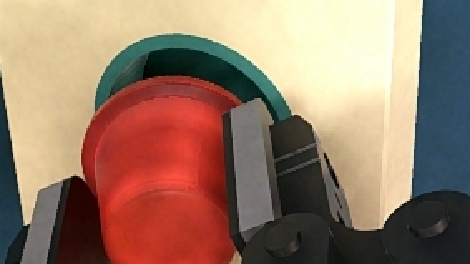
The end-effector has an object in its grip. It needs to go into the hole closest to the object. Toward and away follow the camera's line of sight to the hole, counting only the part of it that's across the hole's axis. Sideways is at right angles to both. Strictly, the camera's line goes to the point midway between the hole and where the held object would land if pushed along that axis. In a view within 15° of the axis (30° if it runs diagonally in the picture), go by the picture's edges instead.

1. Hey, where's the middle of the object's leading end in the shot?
[174, 157]
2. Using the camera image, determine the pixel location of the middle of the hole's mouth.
[193, 139]
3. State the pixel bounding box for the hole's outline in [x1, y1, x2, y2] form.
[106, 47, 287, 224]
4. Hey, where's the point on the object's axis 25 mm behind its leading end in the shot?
[170, 238]
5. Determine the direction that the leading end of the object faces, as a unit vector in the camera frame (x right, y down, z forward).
[0.02, -0.50, 0.87]
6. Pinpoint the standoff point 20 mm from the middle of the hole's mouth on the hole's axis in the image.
[146, 192]
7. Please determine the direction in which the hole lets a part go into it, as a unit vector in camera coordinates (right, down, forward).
[0.42, -0.45, 0.79]
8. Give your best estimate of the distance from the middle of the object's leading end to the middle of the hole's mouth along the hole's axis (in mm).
8 mm
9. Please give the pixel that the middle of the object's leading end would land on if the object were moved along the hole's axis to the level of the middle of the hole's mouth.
[192, 136]
